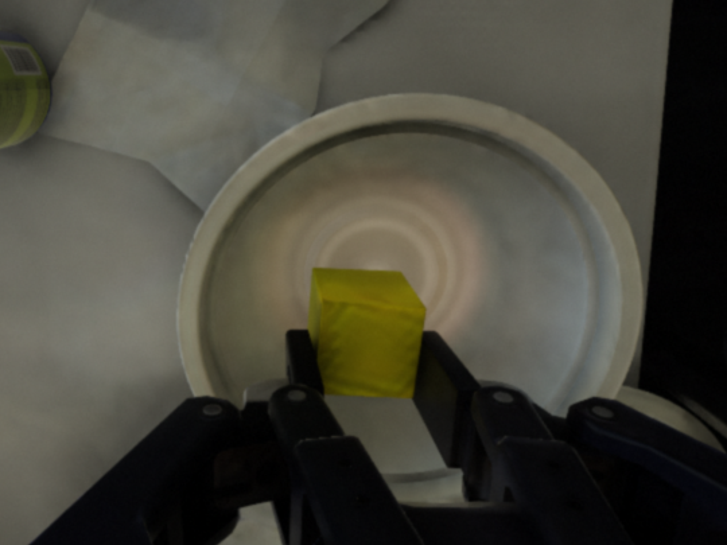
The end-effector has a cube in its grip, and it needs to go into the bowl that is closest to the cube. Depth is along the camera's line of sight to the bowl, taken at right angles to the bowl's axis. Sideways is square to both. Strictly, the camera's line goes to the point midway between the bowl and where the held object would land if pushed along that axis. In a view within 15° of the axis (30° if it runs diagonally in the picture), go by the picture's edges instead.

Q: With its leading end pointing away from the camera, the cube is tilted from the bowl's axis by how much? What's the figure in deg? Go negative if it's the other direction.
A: -2
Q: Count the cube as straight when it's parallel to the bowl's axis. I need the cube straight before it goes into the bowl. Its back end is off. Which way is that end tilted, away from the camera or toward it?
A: Away from the camera.
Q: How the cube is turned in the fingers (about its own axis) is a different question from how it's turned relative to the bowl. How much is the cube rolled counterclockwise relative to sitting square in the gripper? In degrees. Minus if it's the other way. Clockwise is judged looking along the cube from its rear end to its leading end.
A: -2
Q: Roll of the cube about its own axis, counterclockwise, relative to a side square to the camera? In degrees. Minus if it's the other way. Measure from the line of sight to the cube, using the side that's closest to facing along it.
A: -24
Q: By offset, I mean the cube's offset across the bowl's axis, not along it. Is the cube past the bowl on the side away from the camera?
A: No
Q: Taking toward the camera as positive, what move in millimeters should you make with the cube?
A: -14.5 mm
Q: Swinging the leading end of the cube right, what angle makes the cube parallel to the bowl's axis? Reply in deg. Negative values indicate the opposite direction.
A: 1
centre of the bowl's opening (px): [403, 328]
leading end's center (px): [352, 309]
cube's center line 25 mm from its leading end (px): [366, 345]
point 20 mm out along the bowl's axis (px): [418, 356]
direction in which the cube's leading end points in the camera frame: [0.01, -0.30, 0.95]
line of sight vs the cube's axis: 26°
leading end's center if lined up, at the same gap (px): [405, 332]
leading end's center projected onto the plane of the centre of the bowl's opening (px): [351, 306]
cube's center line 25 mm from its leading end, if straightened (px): [363, 343]
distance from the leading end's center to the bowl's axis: 19.7 mm
